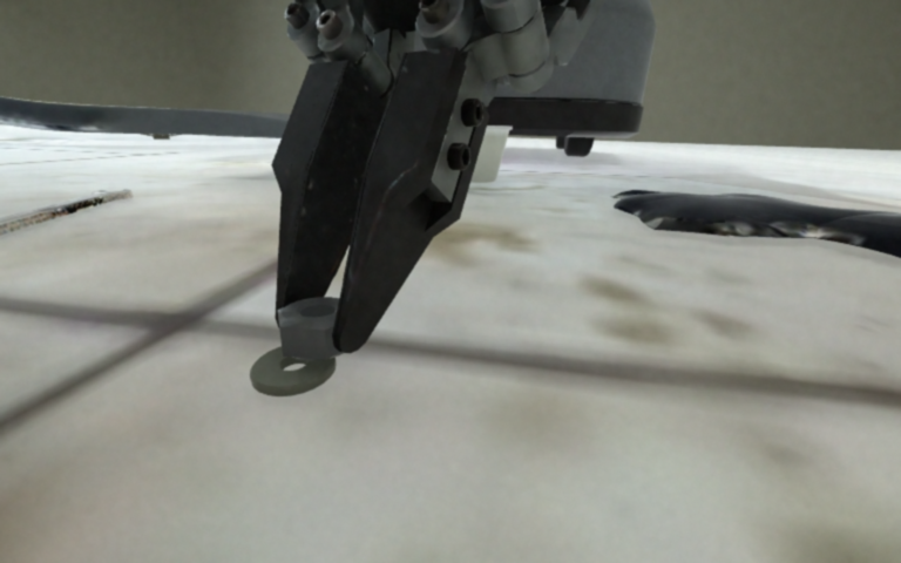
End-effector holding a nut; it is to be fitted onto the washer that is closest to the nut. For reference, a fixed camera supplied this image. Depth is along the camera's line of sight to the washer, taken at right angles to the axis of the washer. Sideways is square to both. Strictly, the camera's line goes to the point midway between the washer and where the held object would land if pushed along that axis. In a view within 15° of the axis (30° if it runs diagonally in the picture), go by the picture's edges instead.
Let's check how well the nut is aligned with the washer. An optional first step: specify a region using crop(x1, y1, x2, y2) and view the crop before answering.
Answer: crop(240, 290, 460, 510)
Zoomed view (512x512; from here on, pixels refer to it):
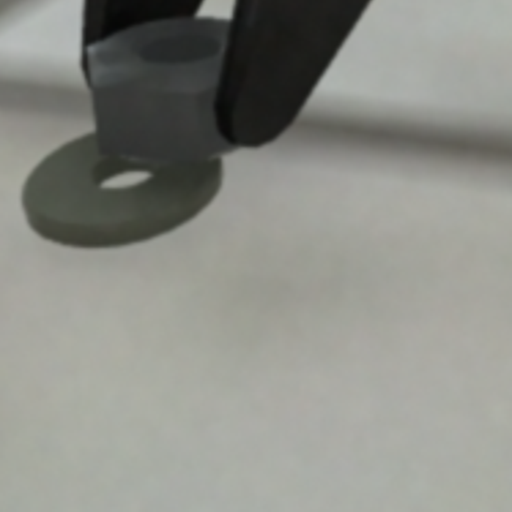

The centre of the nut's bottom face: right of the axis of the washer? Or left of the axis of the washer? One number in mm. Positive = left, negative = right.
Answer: -5.6

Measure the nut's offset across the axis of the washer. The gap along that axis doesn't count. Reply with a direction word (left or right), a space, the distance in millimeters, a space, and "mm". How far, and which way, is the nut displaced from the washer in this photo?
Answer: right 5.6 mm

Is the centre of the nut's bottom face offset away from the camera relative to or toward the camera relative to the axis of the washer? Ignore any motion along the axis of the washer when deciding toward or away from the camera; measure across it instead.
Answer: Away

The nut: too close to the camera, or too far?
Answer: Too far

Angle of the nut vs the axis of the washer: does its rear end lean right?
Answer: Yes

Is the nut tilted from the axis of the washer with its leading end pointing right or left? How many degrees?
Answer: Left, 2°

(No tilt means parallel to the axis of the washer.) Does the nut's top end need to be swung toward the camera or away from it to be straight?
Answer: The top end needs to be swung toward the camera.

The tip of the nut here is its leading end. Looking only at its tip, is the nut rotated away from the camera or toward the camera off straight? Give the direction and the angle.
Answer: Toward the camera, 4°

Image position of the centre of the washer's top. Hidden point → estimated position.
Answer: (124, 168)

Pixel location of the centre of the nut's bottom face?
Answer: (187, 125)

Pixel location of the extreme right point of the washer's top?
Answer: (221, 150)

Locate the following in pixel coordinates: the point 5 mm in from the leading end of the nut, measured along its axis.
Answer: (183, 75)

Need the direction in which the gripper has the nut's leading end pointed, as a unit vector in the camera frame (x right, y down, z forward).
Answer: [-0.04, 0.95, 0.31]

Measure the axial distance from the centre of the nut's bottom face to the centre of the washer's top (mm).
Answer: 1.3 mm

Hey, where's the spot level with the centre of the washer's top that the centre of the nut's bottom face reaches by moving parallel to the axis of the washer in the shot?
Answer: (188, 138)

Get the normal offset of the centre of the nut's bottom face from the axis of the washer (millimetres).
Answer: 6.3 mm
